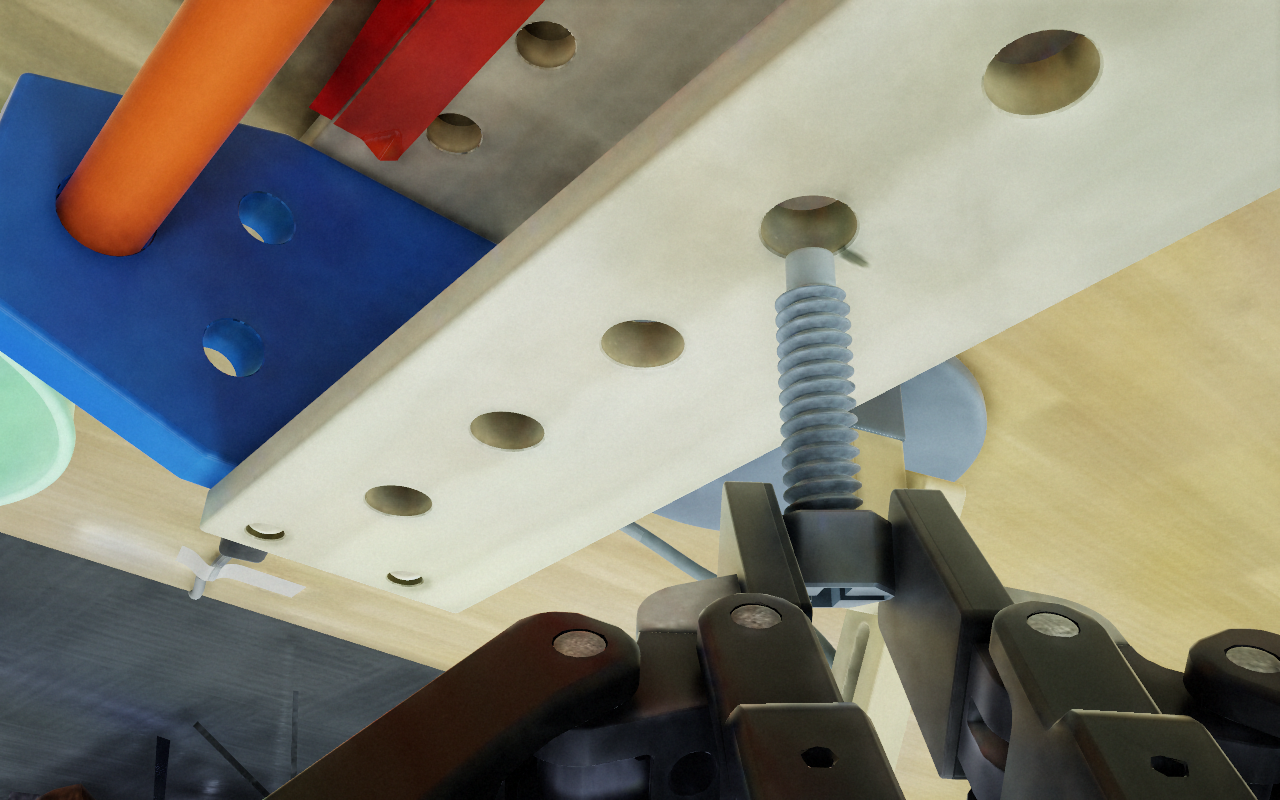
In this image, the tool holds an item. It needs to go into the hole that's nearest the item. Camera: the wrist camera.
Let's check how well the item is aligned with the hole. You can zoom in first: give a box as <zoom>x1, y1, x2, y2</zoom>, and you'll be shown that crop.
<zoom>730, 170, 1110, 550</zoom>
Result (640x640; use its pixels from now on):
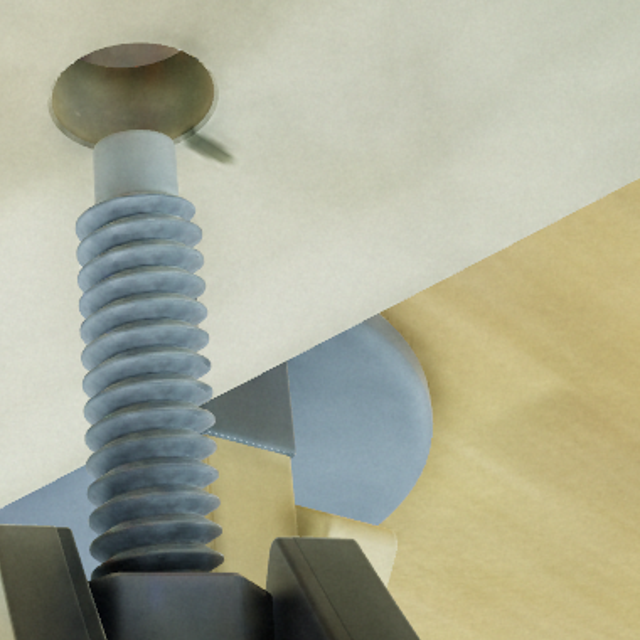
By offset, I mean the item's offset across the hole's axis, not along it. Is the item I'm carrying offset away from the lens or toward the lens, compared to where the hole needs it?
It's offset away from the lens.
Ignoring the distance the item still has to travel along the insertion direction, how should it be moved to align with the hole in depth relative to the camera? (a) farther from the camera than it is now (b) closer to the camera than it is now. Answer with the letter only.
b
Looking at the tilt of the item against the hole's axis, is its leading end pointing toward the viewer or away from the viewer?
toward
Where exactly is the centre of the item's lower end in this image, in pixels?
(133, 145)
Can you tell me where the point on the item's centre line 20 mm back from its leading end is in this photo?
(145, 356)
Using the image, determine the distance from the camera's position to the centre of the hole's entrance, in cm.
18.7 cm
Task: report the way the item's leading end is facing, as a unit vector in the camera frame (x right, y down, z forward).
[-0.01, -0.95, 0.32]
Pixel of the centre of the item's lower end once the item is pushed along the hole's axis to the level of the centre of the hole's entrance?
(131, 112)
